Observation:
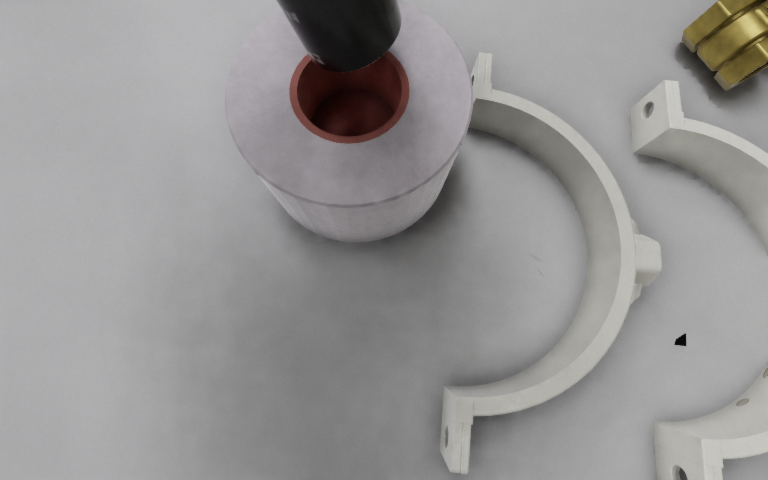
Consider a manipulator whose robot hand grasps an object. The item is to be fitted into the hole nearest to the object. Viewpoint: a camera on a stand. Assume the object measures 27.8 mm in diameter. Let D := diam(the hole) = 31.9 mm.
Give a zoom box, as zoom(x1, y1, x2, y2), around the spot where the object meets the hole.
zoom(230, 0, 460, 230)
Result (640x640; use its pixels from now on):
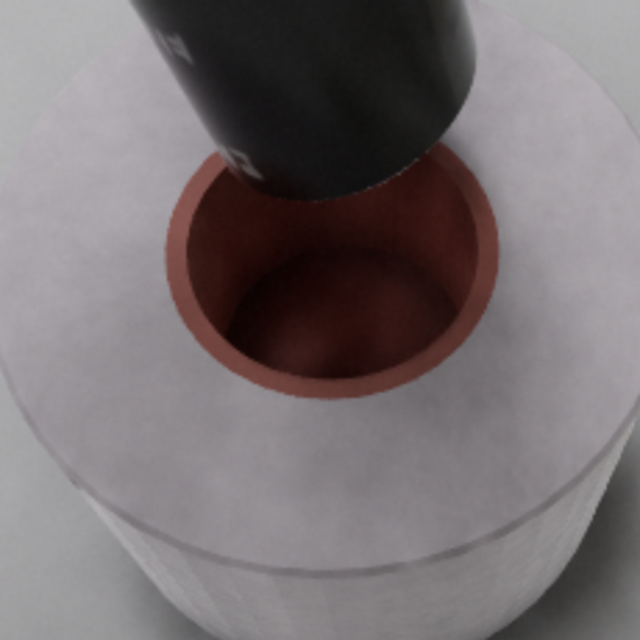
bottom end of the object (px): [345, 96]
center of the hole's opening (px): [332, 248]
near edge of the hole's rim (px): [346, 379]
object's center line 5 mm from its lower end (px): [328, 53]
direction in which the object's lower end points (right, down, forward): [0.27, 0.30, 0.92]
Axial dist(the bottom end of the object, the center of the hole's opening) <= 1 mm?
no
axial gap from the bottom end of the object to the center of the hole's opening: 10.9 mm
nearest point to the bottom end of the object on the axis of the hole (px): [323, 176]
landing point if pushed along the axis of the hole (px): [352, 174]
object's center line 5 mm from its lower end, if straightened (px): [342, 55]
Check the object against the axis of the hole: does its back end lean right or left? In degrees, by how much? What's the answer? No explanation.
16° left
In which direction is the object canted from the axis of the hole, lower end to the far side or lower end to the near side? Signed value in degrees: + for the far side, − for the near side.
-6
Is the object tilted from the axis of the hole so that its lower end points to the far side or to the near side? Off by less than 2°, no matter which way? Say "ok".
near side
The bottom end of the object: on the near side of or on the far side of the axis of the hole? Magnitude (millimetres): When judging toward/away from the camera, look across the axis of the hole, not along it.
9.2 mm to the far side
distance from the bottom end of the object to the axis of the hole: 9.7 mm
